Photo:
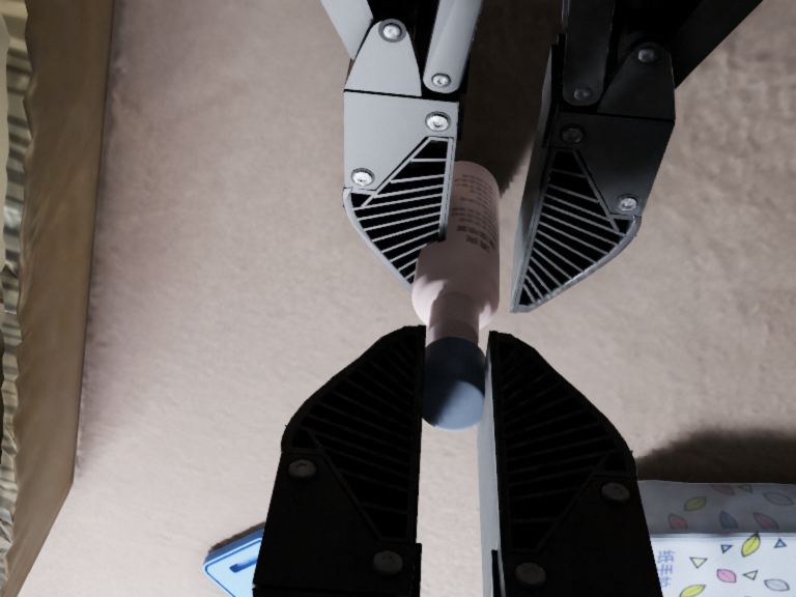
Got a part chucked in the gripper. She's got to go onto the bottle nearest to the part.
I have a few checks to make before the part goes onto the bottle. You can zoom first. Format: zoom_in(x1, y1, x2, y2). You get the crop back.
zoom_in(360, 270, 510, 420)
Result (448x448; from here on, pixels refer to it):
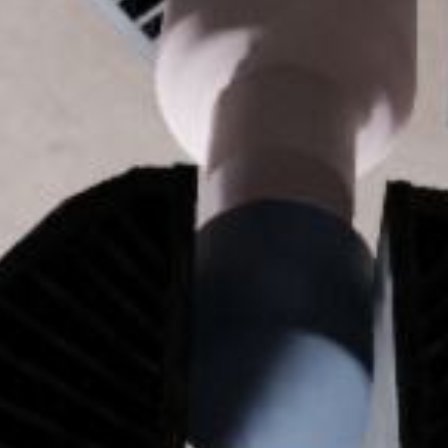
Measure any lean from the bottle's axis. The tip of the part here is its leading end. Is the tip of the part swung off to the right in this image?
No.
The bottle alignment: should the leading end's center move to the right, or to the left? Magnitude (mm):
0.3 mm left
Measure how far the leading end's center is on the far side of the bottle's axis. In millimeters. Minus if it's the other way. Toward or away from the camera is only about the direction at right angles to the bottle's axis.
+3.8
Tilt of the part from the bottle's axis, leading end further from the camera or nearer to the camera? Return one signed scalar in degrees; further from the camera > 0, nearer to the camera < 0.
+1
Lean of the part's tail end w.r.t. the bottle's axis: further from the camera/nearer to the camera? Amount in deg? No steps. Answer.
1° nearer
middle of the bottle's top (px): [277, 210]
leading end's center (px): [276, 275]
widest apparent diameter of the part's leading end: 203 px
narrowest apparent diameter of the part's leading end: 164 px
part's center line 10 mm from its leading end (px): [276, 359]
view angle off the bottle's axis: 36°
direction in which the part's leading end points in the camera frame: [0.05, -0.54, 0.84]
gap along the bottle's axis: 2.9 mm
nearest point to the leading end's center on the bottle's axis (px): [275, 233]
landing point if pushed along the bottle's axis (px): [278, 252]
